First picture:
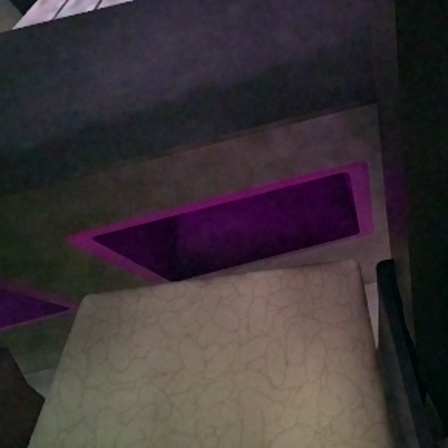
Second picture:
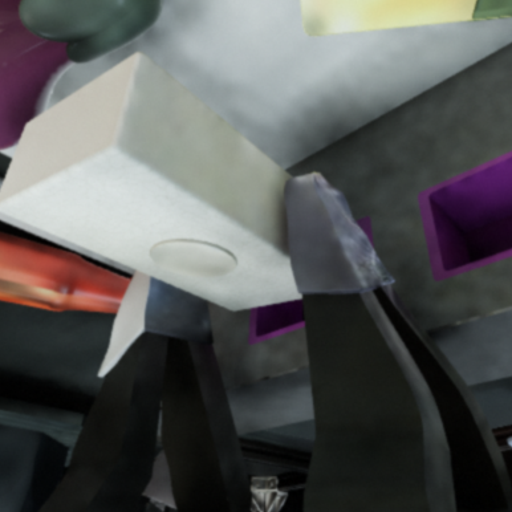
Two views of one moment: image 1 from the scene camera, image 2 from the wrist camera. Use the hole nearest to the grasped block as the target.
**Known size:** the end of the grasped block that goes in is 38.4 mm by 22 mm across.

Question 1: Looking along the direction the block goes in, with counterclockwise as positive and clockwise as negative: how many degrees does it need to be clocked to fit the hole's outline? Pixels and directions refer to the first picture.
7.4°
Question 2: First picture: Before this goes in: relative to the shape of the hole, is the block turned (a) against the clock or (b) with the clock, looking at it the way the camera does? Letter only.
b
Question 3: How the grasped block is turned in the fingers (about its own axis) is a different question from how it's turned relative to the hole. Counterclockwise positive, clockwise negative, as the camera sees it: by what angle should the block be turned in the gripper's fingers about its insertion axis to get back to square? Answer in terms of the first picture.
6.8°
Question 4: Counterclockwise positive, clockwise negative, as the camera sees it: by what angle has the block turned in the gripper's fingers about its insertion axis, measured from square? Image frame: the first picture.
-6.8°
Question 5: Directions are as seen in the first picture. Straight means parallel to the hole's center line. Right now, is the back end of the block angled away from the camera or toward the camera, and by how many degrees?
Toward the camera, 4.3 degrees
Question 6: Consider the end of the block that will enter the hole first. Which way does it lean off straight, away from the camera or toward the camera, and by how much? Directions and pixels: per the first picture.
Away from the camera, 4.3°
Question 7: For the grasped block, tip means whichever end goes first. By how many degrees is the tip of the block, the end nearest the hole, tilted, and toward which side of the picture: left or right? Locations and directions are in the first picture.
5.5° to the right
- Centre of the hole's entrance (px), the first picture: (247, 235)
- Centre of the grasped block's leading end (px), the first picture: (241, 300)
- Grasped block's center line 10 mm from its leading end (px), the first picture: (237, 371)
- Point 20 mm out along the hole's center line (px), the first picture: (254, 357)
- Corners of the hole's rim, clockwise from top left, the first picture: (88, 237), (349, 170), (360, 233), (172, 282)
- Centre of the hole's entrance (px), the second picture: (307, 281)
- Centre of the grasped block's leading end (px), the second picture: (286, 267)
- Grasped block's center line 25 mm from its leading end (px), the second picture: (229, 232)
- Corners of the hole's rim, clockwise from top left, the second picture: (259, 268), (361, 223), (369, 298), (255, 337)
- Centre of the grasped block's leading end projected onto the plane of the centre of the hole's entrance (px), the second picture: (311, 282)
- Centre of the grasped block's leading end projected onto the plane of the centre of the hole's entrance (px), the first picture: (238, 235)
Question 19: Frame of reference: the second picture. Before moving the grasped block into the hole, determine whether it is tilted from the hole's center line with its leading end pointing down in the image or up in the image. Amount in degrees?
1.5 deg up
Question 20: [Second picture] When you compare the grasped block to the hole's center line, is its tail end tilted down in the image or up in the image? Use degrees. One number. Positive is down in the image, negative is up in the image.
1.5
